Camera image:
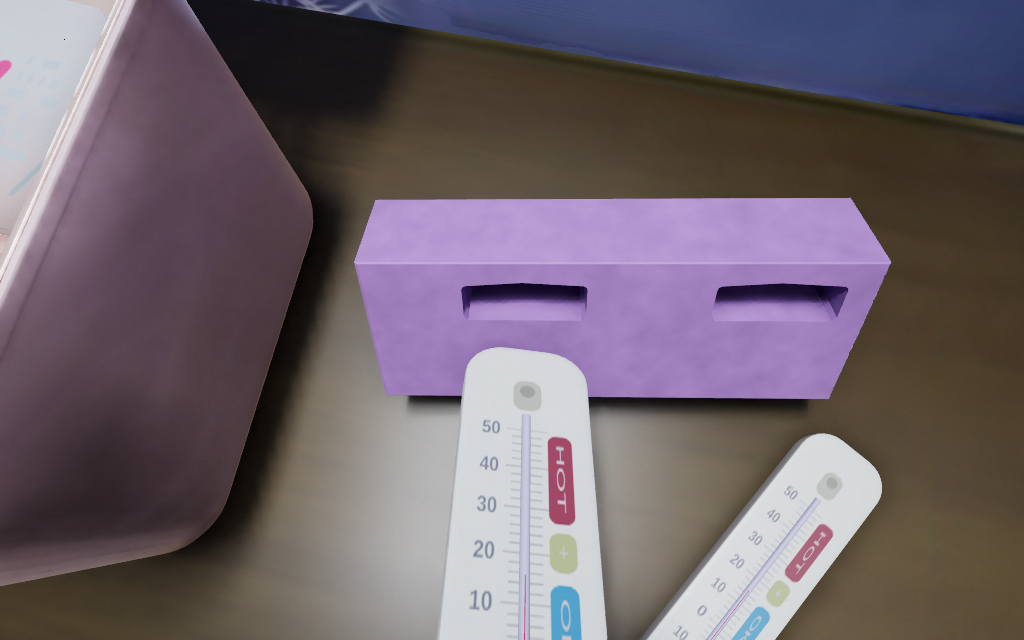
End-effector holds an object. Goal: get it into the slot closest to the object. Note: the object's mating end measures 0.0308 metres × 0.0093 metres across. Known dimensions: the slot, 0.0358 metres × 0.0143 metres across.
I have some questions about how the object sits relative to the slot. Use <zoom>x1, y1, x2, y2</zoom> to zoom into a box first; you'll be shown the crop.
<zoom>170, 80, 730, 640</zoom>
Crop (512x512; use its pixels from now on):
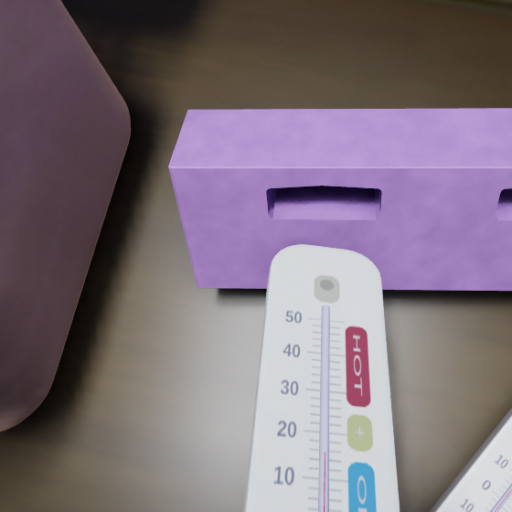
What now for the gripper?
Roll the object 10.5° counterclockwise, as seen from its rear end. Then slide it straight in.
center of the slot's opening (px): (323, 203)
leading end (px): (324, 255)
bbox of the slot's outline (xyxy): [266, 185, 381, 219]
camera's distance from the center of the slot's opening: 18.9 cm
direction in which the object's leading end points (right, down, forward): [0.02, -0.68, 0.73]
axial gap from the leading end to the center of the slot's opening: 23 mm
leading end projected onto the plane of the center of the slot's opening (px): (326, 204)
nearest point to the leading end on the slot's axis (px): (322, 254)
